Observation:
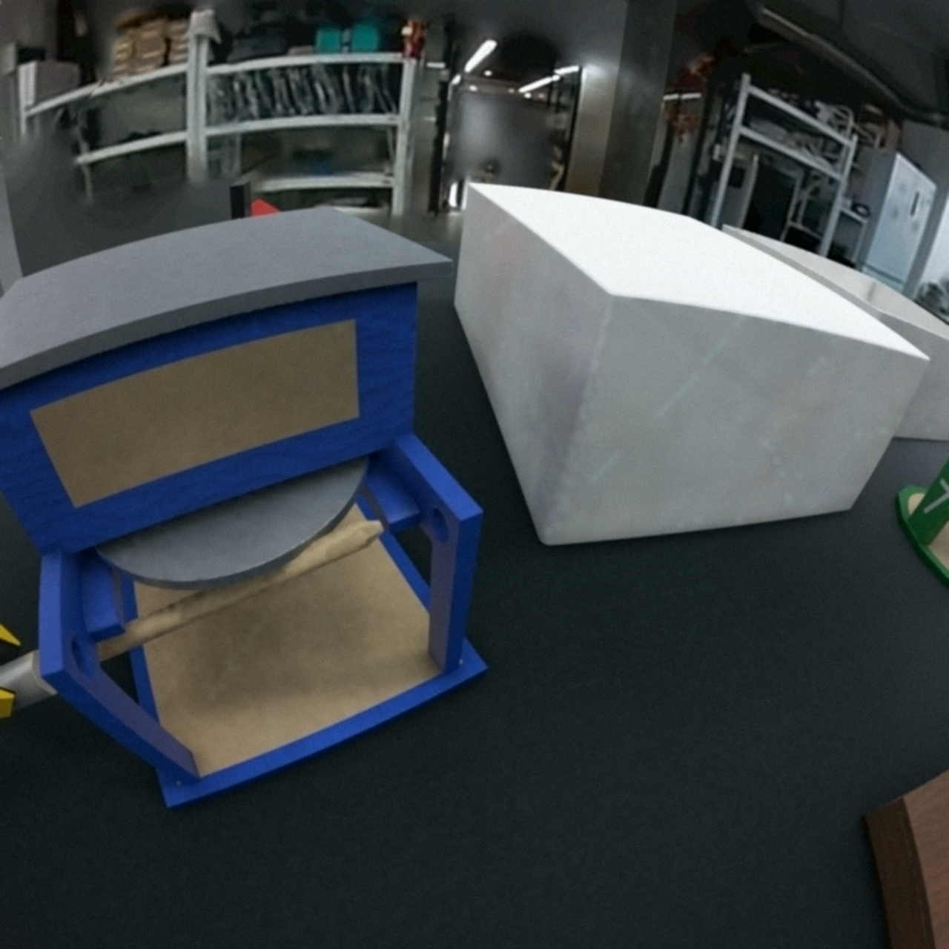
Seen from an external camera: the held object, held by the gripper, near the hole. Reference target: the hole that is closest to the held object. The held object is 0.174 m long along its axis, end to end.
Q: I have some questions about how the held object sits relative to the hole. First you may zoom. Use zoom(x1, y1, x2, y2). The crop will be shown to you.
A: zoom(250, 410, 460, 620)
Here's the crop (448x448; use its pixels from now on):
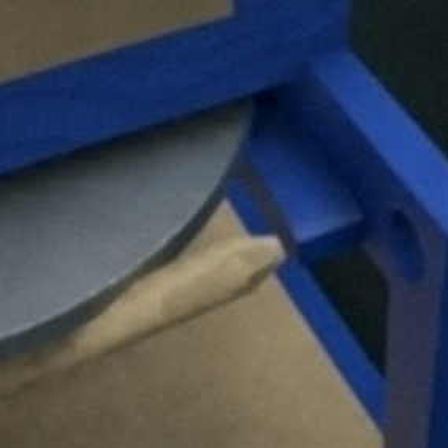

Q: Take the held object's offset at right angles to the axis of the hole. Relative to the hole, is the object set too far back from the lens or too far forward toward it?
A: Too far back from the lens, 3 mm.

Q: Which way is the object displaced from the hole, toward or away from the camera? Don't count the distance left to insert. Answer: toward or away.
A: away

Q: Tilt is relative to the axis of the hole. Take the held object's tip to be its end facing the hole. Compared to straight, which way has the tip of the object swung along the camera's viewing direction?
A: Toward the camera

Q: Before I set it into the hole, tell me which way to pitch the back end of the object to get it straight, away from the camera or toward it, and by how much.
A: Toward the camera by 17°

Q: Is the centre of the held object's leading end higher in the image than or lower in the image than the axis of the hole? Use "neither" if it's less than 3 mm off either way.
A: higher

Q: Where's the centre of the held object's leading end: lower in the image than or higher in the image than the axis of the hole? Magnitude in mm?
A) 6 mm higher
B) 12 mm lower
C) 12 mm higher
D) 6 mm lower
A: A

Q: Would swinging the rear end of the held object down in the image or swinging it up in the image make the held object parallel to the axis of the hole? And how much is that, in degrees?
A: 3 degrees up

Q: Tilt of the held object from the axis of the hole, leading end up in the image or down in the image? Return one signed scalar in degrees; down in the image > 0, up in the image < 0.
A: -3

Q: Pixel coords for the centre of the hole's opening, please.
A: (403, 243)

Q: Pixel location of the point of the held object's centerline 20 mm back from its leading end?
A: (152, 304)

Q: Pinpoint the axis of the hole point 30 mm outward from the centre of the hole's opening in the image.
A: (207, 321)

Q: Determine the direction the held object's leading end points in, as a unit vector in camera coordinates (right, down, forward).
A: [0.90, -0.40, 0.19]
